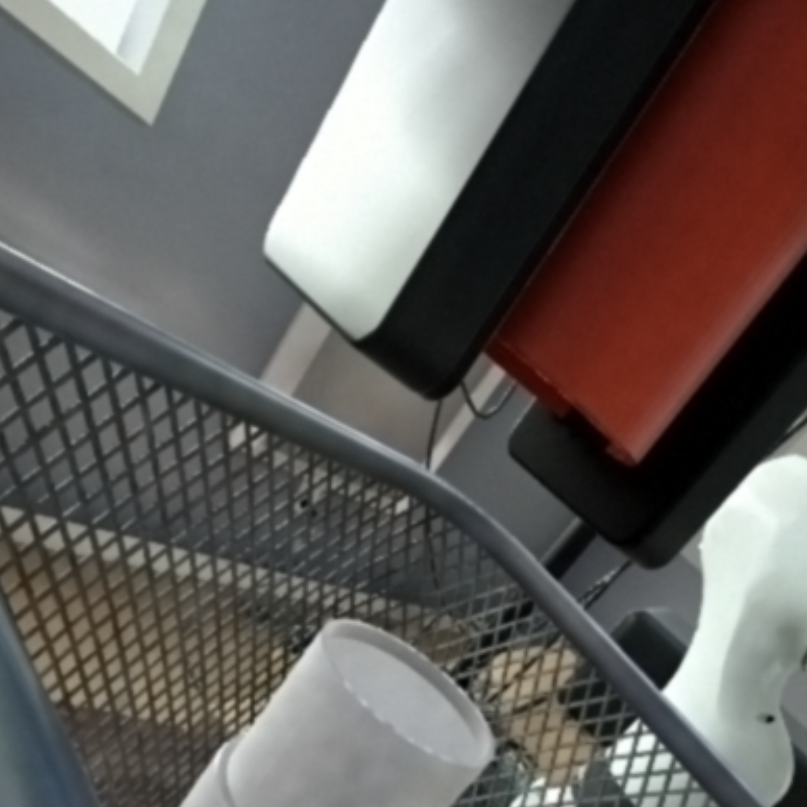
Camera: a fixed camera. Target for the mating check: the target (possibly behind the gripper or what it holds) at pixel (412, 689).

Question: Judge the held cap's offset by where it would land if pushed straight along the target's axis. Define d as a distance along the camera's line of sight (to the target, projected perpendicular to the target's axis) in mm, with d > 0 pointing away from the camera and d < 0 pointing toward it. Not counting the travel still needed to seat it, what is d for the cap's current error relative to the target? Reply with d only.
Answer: -5.2

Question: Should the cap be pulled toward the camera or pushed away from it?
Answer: pushed

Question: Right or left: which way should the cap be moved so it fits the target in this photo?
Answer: right
